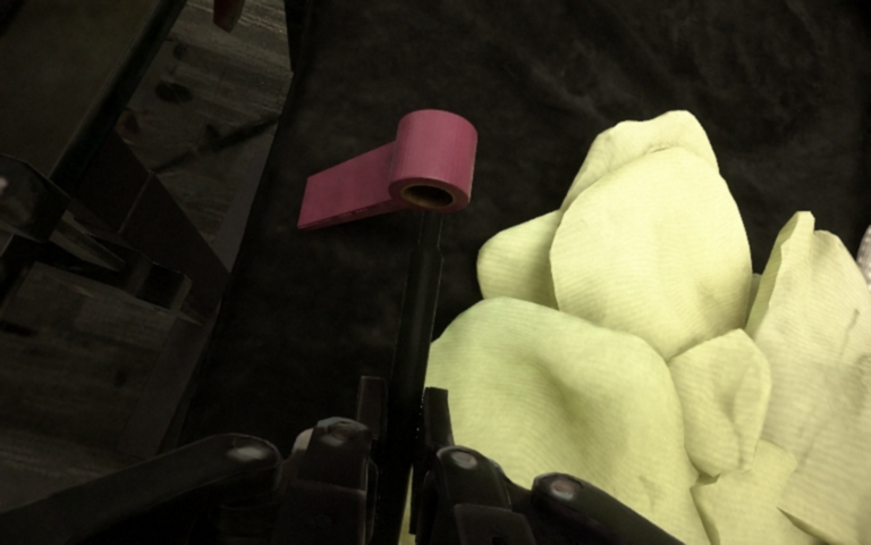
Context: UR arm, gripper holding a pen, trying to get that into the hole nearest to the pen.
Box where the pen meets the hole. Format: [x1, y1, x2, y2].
[370, 170, 550, 350]
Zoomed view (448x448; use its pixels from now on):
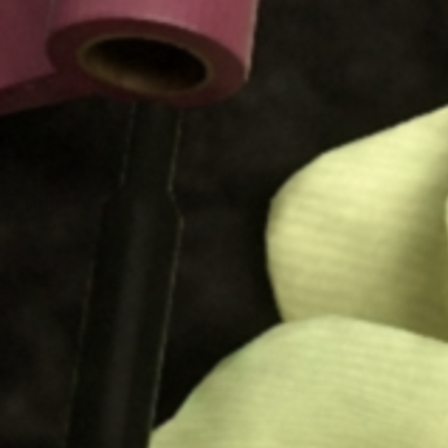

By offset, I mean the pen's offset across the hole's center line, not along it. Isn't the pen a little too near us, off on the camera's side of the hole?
No

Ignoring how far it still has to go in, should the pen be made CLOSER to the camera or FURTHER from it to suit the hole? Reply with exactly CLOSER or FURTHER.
CLOSER

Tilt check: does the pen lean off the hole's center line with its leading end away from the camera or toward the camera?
Toward

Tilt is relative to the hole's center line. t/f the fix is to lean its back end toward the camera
true

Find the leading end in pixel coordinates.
[157, 108]

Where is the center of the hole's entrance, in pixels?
[145, 65]

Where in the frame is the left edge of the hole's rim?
[84, 56]

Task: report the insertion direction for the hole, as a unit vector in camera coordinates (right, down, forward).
[0.13, -0.95, 0.28]

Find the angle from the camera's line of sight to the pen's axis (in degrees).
75°

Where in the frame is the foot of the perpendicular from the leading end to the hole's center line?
[140, 100]

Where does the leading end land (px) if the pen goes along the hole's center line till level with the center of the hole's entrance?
[162, 73]

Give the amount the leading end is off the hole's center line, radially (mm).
3 mm
